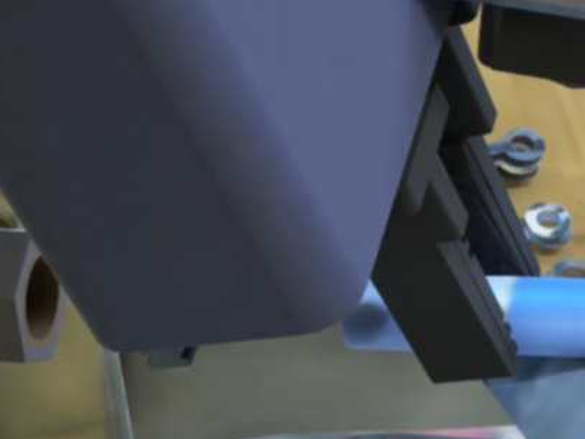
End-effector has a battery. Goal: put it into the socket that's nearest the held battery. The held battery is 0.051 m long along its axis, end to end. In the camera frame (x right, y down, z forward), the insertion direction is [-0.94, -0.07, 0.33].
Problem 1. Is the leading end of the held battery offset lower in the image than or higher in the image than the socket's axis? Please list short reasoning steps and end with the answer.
Leading end at (350, 310), socket at (42, 297)
Gap along the axis ≈ 63.0 mm
Pushed straight in, it lands at (40, 287)
Its miss has a component of 9.1 px up in the image
Scale that way ≈ 5.08 px/mm
Offset = 9.1 / 5.08 = 1.8 mm
=> Higher
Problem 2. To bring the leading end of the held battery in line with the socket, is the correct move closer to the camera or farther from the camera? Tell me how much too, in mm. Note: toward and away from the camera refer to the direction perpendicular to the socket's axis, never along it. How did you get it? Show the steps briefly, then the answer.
Leading end at (350, 310), socket at (42, 297)
Gap along the axis ≈ 63.0 mm
Pushed straight in, it lands at (40, 287)
Its miss has a component of 2.7 px closer to the camera
Scale that way ≈ 1.86 px/mm
Offset = 2.7 / 1.86 = 1.5 mm
=> Farther, 1.5 mm
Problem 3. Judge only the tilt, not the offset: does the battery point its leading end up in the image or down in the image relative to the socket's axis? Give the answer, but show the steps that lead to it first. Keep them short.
Leading end at (350, 310)
30 mm back along its center line: (506, 316)
If it were straight, that would be at (508, 321)
The difference has a component of 5.2 px up in the image
At about 5.42 px/mm, that's 5.2 / 5.42 = 1.0 mm
Its back end leans asin(1.0 / 30) = 2° that way, so its leading end points down in the image
=> Down
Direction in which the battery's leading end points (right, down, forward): [-0.93, -0.03, 0.38]
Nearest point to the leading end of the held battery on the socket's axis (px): (351, 319)
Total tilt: 3°
